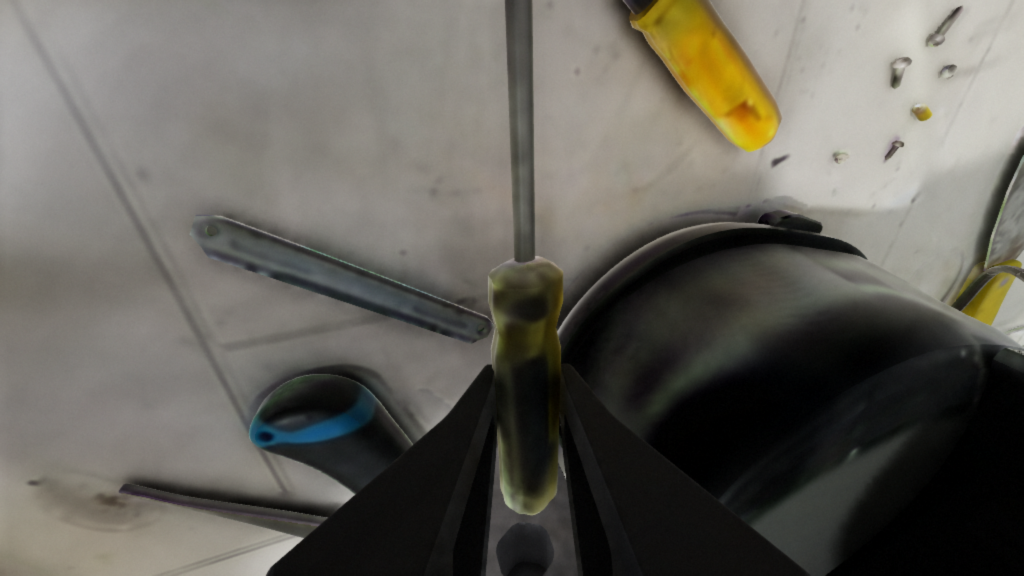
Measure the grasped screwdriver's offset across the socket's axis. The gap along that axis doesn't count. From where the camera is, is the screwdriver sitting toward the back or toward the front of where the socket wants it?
front
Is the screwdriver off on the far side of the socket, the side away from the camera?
No
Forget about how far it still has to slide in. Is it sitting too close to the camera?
Yes
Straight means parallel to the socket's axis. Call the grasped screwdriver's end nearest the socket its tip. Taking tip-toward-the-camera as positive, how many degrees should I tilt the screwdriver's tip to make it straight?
-4 degrees
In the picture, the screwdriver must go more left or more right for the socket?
More left
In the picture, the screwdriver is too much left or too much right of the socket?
Too much right
